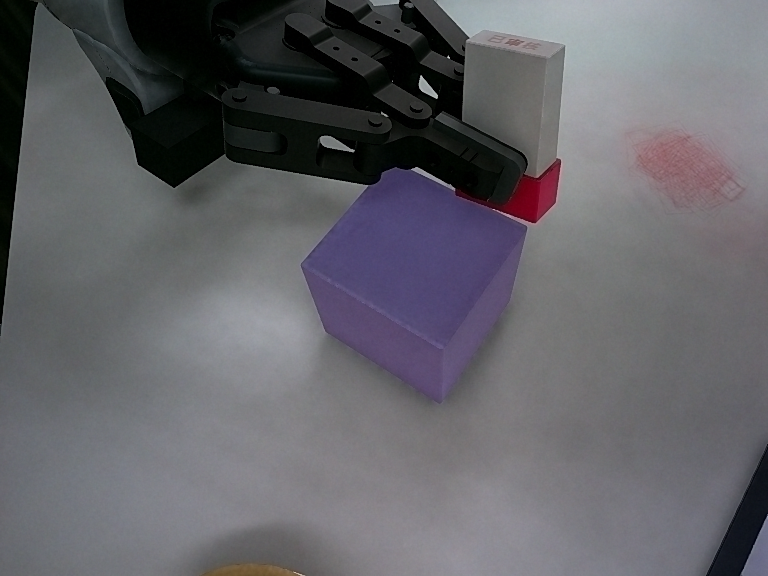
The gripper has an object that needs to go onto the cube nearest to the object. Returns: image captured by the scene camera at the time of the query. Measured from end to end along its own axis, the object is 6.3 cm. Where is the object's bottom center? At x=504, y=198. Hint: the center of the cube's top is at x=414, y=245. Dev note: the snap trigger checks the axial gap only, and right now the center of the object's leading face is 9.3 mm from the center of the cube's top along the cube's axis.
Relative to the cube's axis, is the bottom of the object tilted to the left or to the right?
right
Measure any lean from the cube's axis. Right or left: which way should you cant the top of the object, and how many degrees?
Right, 3.1 degrees
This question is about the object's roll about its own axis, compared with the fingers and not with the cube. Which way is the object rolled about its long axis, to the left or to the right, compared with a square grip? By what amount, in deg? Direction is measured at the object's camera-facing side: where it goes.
left, 6.1°
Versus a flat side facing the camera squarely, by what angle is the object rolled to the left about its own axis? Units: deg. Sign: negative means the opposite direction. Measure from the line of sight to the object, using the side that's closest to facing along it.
28.8
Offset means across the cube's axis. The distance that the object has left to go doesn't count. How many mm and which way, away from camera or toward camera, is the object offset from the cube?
19.1 mm away from the camera.
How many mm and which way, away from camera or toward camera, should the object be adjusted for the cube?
19.1 mm toward the camera.
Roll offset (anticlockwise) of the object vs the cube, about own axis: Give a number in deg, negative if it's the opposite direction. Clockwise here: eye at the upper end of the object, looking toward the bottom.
-2.8
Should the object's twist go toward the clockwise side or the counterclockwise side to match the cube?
counterclockwise
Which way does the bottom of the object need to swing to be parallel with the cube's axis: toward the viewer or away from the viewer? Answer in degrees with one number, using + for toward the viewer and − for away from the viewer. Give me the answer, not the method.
-17.7
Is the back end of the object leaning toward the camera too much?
No
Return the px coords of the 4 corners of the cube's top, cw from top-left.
x=390, y=158, x=529, y=225, x=442, y=350, x=298, y=264
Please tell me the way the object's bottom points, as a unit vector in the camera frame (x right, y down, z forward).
[0.09, 0.73, 0.68]
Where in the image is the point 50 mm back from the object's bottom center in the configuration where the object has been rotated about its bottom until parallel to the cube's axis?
x=520, y=106
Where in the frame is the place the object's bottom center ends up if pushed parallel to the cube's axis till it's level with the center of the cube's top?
x=502, y=212
